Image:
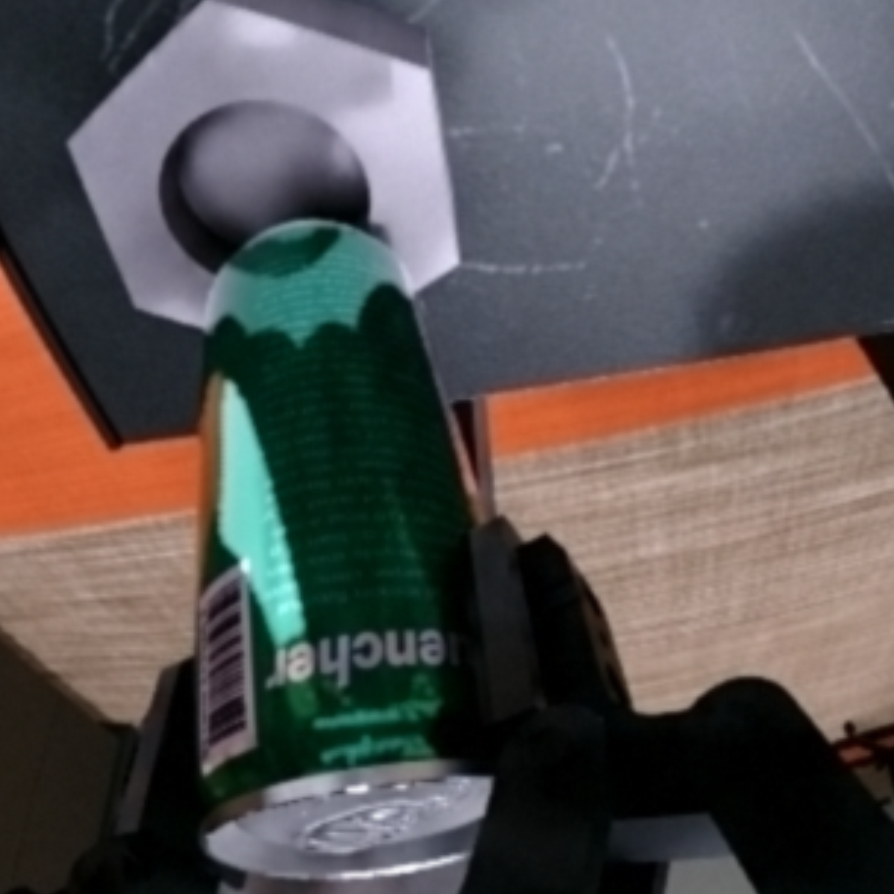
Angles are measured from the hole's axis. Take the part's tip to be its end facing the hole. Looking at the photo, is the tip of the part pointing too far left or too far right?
It's pointing too far left.
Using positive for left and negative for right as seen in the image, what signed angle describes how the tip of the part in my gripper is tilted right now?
10°
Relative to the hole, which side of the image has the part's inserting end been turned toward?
Left
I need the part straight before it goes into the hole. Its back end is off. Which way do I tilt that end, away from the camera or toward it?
Away from the camera.
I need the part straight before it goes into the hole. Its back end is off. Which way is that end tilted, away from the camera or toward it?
Toward the camera.
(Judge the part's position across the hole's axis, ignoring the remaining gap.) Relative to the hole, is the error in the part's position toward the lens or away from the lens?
Away from the lens
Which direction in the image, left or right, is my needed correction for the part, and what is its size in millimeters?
Left, 17.8 mm
